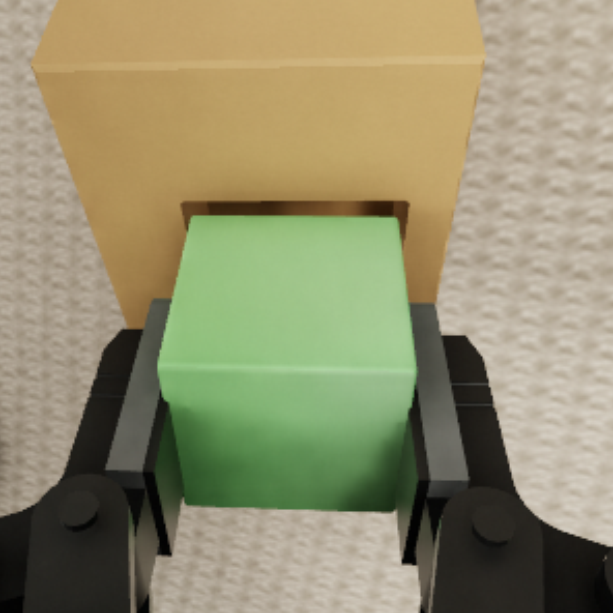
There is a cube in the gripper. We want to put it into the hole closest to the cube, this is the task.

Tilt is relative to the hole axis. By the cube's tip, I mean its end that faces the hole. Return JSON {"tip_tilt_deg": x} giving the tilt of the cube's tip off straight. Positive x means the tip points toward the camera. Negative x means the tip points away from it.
{"tip_tilt_deg": -10}
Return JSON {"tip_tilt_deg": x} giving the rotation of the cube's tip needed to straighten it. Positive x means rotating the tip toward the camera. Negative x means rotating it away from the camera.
{"tip_tilt_deg": 10}
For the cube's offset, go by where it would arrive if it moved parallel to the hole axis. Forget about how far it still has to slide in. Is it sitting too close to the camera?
Yes
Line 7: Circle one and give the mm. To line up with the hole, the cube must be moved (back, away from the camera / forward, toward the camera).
Back, away from the camera, 4.1 mm
